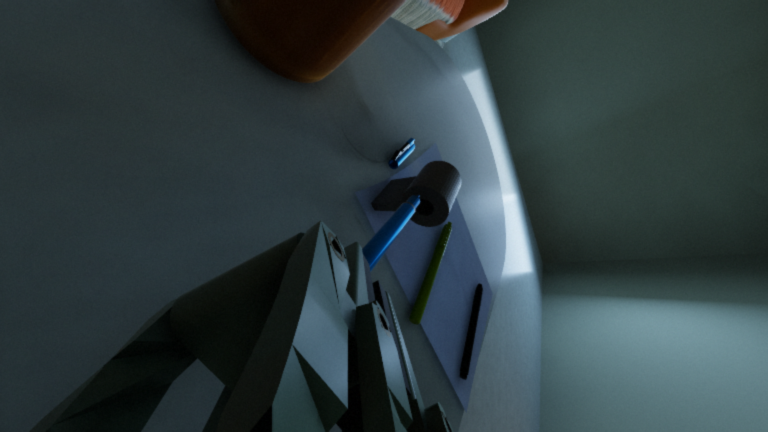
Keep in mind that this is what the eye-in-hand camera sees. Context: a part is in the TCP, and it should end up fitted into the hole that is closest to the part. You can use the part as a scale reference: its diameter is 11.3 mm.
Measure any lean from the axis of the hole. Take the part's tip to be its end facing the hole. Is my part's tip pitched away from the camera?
Yes.

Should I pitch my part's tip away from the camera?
No.

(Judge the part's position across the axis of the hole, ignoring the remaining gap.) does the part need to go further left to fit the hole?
no

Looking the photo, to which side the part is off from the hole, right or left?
Left

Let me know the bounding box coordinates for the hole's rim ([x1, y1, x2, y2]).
[414, 198, 433, 215]

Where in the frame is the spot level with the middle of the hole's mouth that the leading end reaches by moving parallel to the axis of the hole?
[419, 193]

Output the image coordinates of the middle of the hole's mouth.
[424, 207]

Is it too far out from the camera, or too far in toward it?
Too far in toward the camera, 9.8 mm.

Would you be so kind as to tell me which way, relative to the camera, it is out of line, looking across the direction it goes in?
Toward the camera

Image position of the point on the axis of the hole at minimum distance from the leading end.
[422, 209]

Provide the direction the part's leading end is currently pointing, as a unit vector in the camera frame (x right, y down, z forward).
[0.44, -0.47, 0.76]

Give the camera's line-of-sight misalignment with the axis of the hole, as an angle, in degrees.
39

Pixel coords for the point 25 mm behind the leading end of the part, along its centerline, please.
[406, 210]
